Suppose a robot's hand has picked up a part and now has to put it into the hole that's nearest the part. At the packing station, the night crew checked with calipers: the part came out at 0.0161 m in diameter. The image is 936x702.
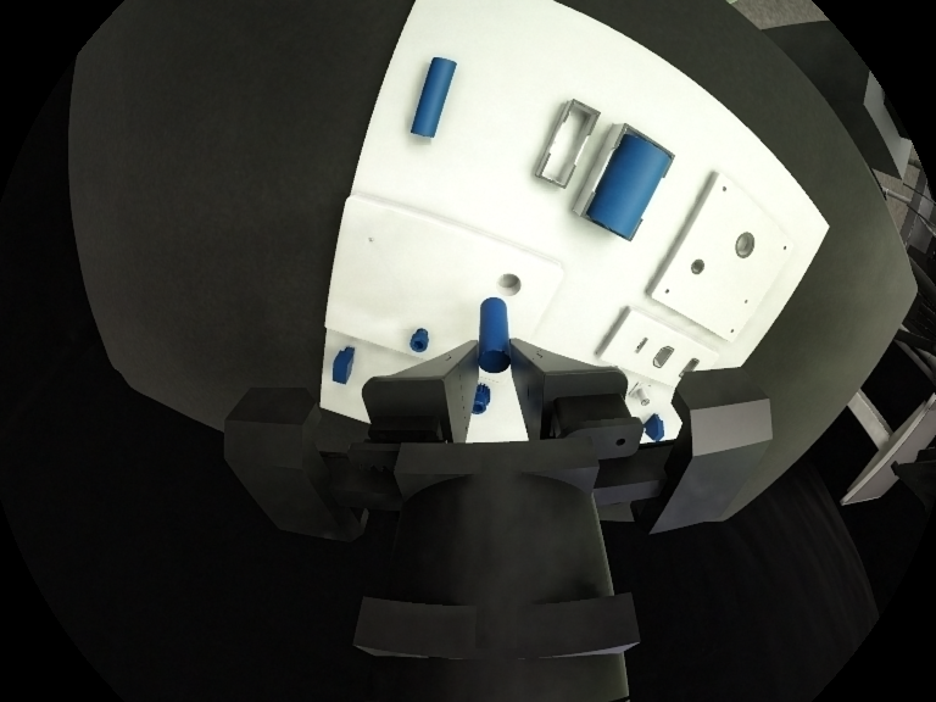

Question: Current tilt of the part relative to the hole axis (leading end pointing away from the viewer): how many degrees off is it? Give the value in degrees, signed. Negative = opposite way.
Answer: -4
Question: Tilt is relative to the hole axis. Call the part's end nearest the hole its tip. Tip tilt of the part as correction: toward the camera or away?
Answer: As correction, the tip should be tilted 4° away from the camera.
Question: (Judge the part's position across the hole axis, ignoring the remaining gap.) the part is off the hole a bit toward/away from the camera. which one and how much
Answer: away, 2 mm
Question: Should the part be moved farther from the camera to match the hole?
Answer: No
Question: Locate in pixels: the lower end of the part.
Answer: (493, 308)
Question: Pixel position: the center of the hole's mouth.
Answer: (508, 285)
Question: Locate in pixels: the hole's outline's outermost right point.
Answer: (521, 284)
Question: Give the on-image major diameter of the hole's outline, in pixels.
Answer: 25 px
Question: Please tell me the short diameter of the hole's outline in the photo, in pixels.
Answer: 23 px
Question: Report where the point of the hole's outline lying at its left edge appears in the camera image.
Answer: (495, 286)
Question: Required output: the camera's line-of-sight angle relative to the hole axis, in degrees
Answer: 25 deg
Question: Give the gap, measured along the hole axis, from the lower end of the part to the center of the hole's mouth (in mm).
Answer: 26 mm
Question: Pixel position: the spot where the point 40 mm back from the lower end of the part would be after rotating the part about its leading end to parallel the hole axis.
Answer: (495, 345)
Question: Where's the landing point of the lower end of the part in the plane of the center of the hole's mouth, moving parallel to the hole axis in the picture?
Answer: (492, 289)
